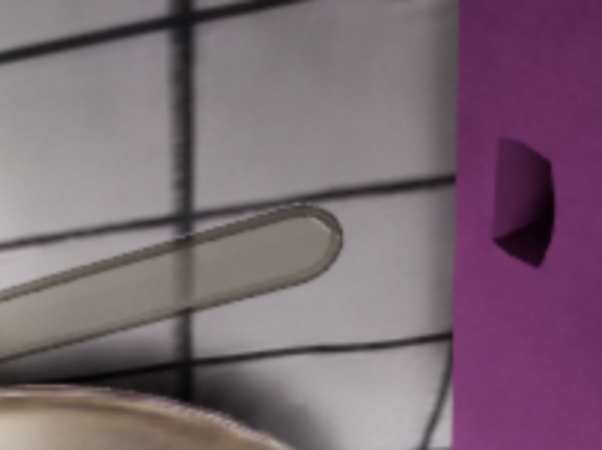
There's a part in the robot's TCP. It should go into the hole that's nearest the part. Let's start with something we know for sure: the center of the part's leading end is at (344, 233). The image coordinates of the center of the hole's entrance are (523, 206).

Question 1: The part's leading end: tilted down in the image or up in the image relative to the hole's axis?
down
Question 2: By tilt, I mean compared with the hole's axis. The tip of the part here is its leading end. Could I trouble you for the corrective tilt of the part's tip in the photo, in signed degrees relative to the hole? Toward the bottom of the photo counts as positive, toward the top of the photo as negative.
-11.5°
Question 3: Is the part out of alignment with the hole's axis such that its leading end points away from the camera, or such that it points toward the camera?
toward
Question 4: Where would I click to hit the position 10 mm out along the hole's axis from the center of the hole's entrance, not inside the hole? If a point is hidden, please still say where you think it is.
(422, 254)
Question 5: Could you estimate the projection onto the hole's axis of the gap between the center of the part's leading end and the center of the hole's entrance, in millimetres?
15.1 mm
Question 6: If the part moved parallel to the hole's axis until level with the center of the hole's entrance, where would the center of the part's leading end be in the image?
(493, 161)
